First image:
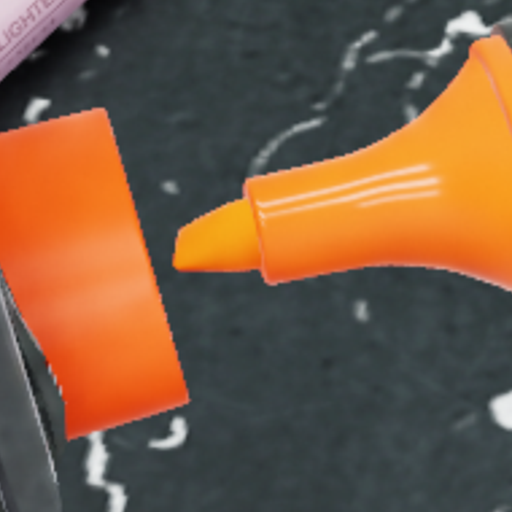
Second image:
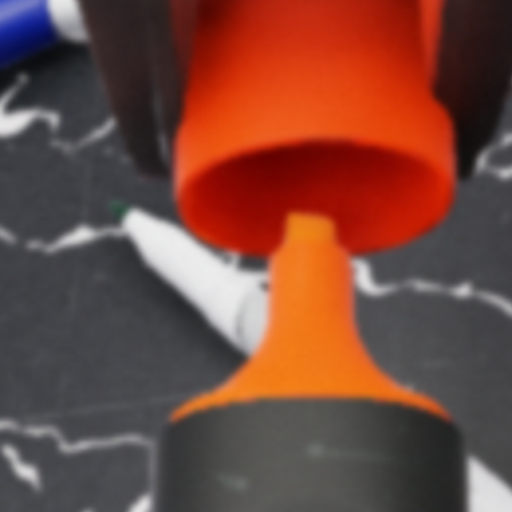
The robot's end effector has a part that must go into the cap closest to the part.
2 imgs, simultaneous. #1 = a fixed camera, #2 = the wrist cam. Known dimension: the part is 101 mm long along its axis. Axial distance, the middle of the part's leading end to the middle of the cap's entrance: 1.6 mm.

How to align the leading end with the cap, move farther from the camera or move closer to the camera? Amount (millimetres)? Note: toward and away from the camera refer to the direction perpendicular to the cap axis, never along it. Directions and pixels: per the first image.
0.3 mm farther
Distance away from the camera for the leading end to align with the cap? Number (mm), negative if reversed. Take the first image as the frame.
0.3
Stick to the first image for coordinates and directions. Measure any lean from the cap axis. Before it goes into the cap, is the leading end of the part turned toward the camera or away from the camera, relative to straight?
toward
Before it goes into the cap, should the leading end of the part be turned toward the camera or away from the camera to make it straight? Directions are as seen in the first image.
away
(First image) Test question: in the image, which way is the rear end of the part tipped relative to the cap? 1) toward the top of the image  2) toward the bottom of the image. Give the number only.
2
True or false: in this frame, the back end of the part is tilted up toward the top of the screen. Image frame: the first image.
False
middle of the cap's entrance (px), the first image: [146, 252]
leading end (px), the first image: [169, 251]
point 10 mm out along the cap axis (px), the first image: [280, 215]
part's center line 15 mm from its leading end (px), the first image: [372, 208]
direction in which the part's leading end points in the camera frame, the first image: [-0.97, 0.21, -0.12]
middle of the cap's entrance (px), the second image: [315, 200]
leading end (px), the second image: [310, 213]
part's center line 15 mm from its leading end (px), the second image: [309, 338]
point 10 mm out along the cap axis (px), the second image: [316, 276]
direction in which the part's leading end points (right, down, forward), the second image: [0.02, -0.87, 0.49]
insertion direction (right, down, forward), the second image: [0.01, -0.83, 0.55]
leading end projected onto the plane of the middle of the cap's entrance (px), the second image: [310, 201]
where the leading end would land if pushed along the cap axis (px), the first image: [147, 257]
